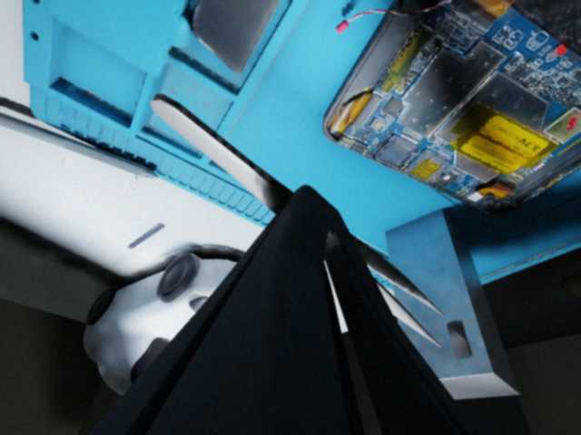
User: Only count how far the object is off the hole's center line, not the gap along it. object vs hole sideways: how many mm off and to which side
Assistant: 1.7 mm, left

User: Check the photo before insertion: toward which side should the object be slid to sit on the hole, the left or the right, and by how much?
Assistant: The right, 1.7 mm

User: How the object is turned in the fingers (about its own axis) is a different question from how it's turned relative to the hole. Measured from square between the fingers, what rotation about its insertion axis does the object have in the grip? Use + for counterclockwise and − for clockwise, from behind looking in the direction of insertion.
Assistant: -21°

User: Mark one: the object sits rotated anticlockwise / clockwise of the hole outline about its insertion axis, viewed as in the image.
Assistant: clockwise

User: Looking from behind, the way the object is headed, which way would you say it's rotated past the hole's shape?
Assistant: Clockwise.

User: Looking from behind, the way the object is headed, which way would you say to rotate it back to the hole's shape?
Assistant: Counterclockwise.
